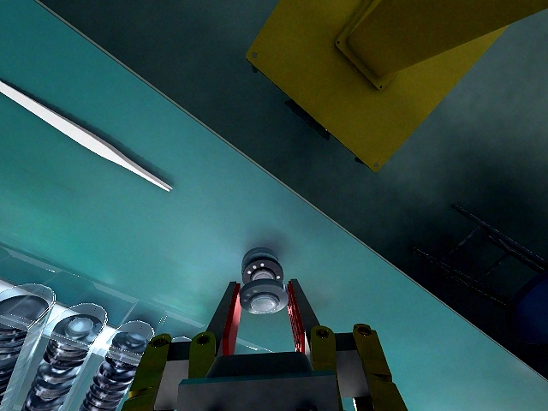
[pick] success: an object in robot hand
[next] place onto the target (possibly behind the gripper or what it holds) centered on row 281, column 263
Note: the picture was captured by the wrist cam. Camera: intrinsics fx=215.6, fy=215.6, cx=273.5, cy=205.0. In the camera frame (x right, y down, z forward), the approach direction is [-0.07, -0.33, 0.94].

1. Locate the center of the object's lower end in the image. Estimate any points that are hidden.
[263, 294]
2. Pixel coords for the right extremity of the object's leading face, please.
[288, 292]
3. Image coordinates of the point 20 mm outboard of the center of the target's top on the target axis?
[263, 298]
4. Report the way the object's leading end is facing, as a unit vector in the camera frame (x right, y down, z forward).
[-0.07, -0.54, 0.84]
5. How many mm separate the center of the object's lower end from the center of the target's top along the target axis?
23 mm
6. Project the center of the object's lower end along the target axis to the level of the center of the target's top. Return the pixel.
[263, 274]
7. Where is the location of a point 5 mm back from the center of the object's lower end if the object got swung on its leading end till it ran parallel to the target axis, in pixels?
[264, 299]
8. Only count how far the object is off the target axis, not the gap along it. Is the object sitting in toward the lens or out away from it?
in
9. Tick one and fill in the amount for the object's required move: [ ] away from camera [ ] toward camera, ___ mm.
Away from camera, 7 mm
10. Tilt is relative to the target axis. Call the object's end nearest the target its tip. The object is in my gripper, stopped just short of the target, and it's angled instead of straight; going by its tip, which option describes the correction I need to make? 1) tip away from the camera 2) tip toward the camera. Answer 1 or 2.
1
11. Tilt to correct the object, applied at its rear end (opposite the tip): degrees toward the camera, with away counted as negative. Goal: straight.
13.9°
